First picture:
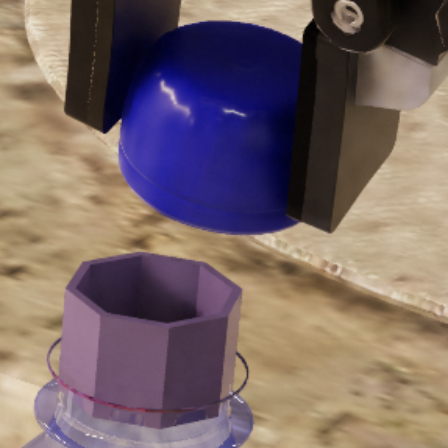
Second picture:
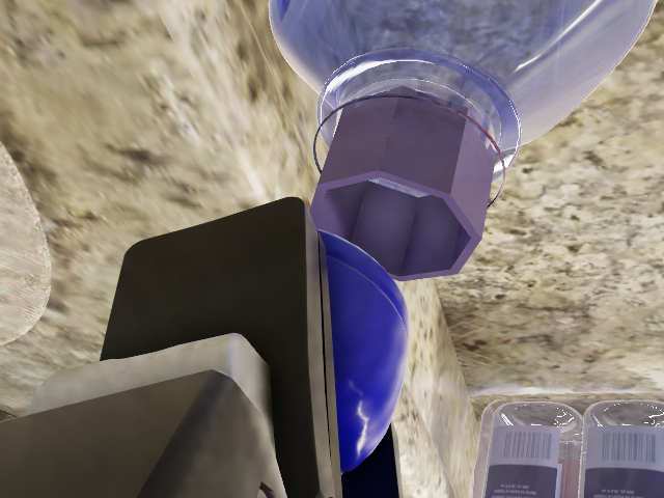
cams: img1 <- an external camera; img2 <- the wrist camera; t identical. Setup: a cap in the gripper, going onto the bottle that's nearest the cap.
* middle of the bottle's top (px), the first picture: [154, 288]
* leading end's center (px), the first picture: [219, 180]
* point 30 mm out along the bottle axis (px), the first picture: [171, 101]
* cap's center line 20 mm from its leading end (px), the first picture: [244, 65]
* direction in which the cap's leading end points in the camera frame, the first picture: [-0.17, 0.82, 0.54]
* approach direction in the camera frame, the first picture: [-0.08, 0.91, 0.41]
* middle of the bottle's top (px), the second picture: [390, 231]
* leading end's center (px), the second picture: [297, 300]
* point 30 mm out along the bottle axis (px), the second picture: [342, 417]
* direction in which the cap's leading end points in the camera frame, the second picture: [0.21, -0.69, 0.69]
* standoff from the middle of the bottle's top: 15.9 mm
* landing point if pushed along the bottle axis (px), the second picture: [326, 210]
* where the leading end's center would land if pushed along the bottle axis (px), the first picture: [210, 277]
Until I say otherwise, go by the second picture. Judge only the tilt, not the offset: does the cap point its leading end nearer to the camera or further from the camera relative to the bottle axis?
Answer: further
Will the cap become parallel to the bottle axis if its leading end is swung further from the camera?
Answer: no
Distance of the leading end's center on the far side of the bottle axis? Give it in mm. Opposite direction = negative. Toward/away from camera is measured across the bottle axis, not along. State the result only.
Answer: -0.5
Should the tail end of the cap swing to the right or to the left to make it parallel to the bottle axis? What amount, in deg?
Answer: left, 1°
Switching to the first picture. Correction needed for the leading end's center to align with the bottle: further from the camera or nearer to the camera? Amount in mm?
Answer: nearer, 5.8 mm
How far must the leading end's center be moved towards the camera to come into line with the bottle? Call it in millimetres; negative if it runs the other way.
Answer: 5.8
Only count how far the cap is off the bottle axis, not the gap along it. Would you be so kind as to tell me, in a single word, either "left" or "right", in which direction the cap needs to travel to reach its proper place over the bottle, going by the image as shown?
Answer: left
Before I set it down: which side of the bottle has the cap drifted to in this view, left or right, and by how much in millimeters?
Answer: Right, 8.1 millimeters
